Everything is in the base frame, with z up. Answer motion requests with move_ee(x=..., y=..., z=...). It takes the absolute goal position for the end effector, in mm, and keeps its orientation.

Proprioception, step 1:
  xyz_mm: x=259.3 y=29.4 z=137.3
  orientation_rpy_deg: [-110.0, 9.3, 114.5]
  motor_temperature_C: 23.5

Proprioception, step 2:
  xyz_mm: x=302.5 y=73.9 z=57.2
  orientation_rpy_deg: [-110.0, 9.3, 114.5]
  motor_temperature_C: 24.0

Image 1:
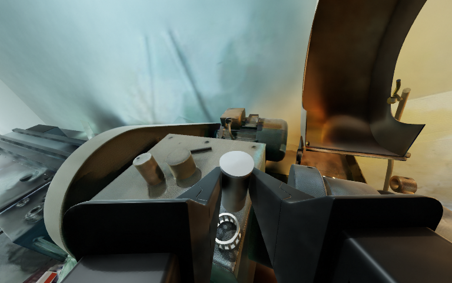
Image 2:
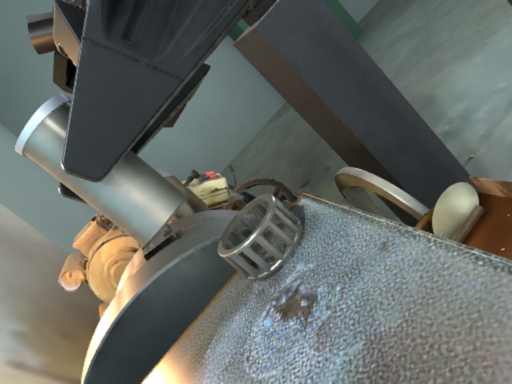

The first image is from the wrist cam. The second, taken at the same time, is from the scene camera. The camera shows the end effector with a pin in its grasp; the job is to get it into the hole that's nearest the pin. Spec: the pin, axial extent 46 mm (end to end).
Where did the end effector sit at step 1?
x=259.3 y=29.4 z=137.3
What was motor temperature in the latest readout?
24.0 C
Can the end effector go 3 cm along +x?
move_ee(x=332.5, y=73.9, z=57.2)
